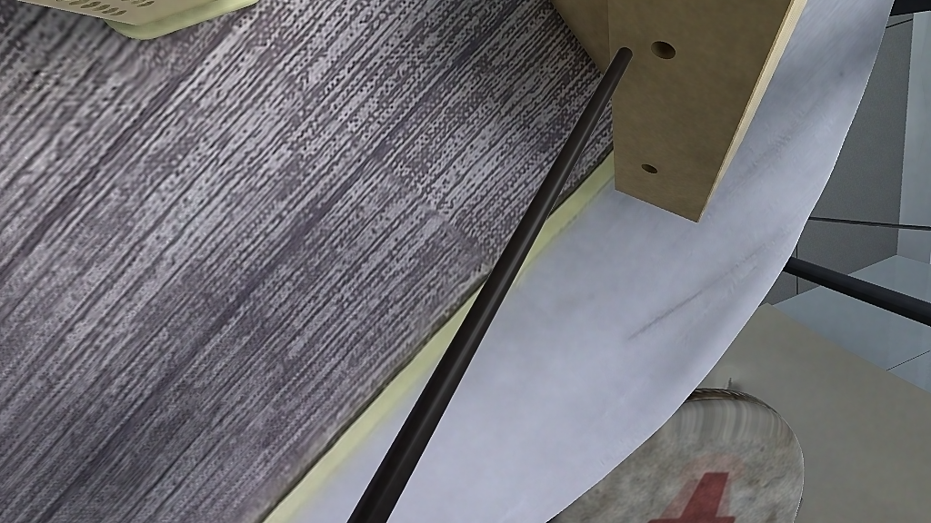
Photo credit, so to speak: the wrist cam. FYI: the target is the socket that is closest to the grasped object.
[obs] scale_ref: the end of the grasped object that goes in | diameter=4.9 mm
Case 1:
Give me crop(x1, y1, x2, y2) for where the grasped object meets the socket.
crop(510, 0, 710, 200)
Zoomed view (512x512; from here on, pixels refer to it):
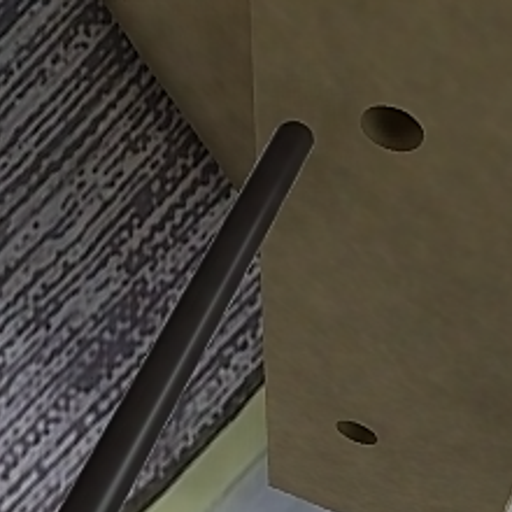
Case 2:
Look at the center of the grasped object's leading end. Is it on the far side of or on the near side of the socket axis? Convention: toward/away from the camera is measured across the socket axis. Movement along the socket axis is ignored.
near side
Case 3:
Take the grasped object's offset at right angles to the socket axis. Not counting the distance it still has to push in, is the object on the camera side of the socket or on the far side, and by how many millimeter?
On the camera side, 11.6 mm.
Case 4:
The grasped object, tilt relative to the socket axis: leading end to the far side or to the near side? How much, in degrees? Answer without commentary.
0 degrees
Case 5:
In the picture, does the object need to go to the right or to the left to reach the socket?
It needs to go to the right.
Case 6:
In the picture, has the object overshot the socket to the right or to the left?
It has overshot to the left.
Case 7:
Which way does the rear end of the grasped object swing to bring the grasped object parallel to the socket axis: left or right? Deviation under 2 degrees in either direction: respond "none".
none
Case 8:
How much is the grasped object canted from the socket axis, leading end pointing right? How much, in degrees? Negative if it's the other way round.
-1
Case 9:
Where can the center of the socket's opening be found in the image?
(391, 129)
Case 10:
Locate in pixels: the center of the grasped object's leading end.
(298, 130)
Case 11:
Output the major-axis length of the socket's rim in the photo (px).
67 px
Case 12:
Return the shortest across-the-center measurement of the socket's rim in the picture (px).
42 px
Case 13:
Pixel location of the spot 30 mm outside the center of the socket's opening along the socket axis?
(250, 382)
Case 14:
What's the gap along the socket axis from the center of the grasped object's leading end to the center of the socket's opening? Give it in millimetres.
11.8 mm
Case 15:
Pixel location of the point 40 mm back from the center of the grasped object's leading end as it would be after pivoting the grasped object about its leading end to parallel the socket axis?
(87, 504)
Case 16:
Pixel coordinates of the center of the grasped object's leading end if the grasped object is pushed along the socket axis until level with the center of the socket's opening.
(358, 23)
